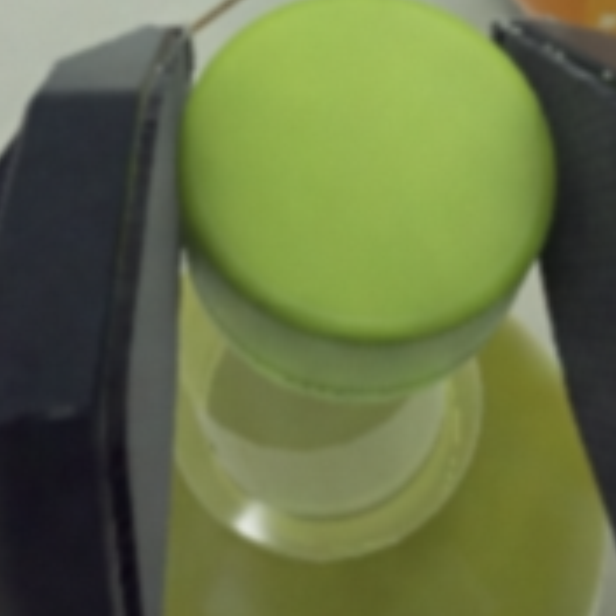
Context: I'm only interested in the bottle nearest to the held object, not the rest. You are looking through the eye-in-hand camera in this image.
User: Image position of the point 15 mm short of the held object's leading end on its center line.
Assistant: (362, 162)
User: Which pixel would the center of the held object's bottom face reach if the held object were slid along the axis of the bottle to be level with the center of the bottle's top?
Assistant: (355, 260)
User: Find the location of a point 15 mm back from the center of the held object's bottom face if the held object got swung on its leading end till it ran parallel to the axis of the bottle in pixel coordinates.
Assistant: (332, 134)
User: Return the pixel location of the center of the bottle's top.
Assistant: (302, 313)
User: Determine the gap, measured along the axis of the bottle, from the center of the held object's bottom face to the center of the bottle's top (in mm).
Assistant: 5.6 mm
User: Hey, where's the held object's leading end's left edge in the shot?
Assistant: (185, 259)
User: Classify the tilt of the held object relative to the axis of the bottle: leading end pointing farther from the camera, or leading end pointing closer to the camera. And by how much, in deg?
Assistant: farther, 11°
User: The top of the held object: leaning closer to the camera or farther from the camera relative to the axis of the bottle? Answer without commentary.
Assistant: closer
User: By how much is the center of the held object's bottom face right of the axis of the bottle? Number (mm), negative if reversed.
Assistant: +5.7
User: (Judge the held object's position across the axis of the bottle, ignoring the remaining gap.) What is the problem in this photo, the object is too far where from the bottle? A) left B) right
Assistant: B
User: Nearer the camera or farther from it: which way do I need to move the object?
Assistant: Nearer the camera.
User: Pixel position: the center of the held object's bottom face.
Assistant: (349, 230)
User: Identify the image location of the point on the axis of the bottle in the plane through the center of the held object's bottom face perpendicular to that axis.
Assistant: (294, 283)
